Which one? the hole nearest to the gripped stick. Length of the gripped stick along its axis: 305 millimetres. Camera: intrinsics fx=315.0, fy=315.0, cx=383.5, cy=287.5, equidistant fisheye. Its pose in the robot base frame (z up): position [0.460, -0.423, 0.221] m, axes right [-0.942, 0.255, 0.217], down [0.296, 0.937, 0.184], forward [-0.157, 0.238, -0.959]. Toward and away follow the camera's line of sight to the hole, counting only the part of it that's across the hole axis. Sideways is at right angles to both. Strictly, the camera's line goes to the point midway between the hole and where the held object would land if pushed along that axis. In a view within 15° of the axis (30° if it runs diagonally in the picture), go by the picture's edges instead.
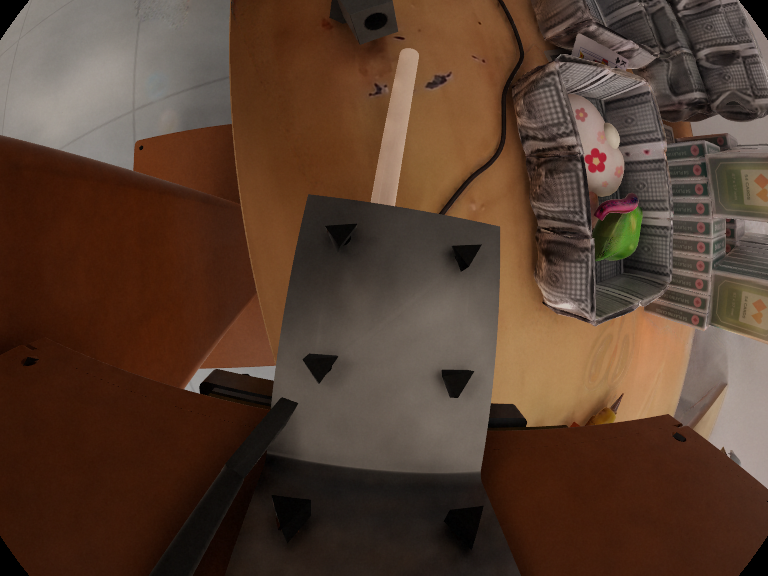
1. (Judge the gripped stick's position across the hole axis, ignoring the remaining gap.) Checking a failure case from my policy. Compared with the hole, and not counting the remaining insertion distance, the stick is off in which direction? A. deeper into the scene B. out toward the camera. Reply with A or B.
A

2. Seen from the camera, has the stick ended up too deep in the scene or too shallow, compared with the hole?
Too deep

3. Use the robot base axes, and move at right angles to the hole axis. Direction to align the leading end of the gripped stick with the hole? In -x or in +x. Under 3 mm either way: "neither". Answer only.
+x

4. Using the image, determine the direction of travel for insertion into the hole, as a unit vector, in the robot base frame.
[0.04, -0.95, -0.32]

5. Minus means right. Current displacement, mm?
-6 mm

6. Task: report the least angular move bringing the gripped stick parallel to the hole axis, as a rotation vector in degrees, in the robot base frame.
[4, -9, 26]

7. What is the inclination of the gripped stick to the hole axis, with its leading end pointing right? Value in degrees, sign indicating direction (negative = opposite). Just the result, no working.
+25

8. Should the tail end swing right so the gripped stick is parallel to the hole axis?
yes

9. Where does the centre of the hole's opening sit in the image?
(375, 21)

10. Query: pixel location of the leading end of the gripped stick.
(409, 54)

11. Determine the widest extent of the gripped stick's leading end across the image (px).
19 px

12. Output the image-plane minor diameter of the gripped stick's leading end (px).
13 px

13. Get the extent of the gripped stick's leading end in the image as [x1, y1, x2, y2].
[400, 48, 418, 60]

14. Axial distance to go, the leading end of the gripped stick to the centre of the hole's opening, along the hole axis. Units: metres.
0.034 m

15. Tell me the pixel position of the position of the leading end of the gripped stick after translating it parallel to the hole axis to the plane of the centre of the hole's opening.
(388, 23)

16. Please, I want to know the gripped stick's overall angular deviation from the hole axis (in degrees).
28°
